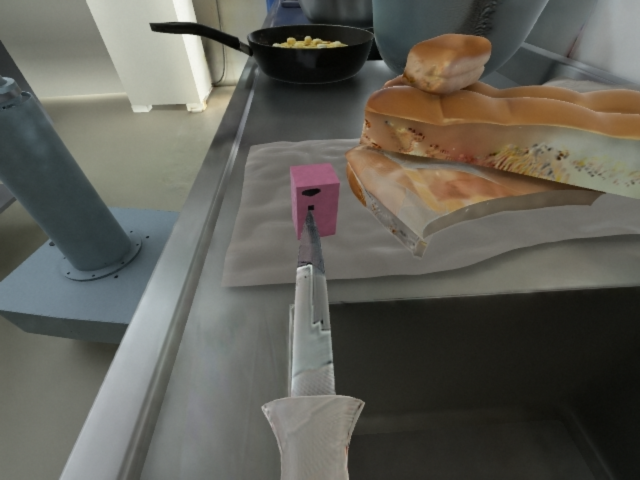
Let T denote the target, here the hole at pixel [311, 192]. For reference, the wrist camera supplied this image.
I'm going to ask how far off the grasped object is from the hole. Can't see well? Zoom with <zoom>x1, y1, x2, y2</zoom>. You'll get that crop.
<zoom>240, 140, 340, 240</zoom>
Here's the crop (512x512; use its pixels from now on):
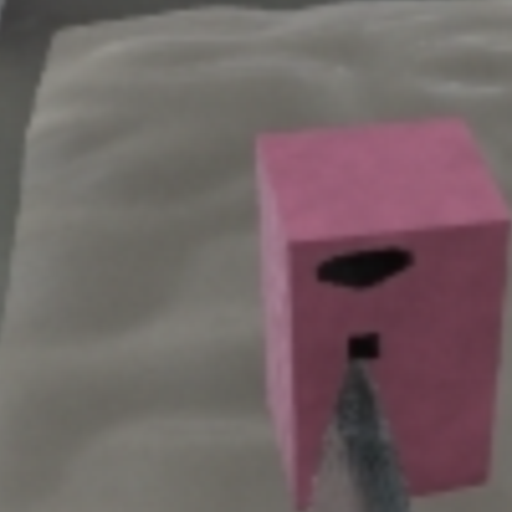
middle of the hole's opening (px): (365, 270)
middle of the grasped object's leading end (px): (357, 364)
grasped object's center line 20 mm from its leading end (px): (358, 444)
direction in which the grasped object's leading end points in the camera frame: [-0.04, -0.64, 0.76]
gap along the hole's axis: 18.5 mm
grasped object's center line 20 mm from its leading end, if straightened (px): (385, 449)

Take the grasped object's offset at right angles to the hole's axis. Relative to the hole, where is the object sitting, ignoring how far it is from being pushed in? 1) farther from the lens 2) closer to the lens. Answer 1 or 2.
1

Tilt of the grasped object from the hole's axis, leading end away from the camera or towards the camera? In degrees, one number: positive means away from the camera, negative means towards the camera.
+7

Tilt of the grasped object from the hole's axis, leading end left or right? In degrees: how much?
9° right

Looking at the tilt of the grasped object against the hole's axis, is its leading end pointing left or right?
right

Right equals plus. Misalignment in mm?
-5.9 mm

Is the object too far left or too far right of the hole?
left
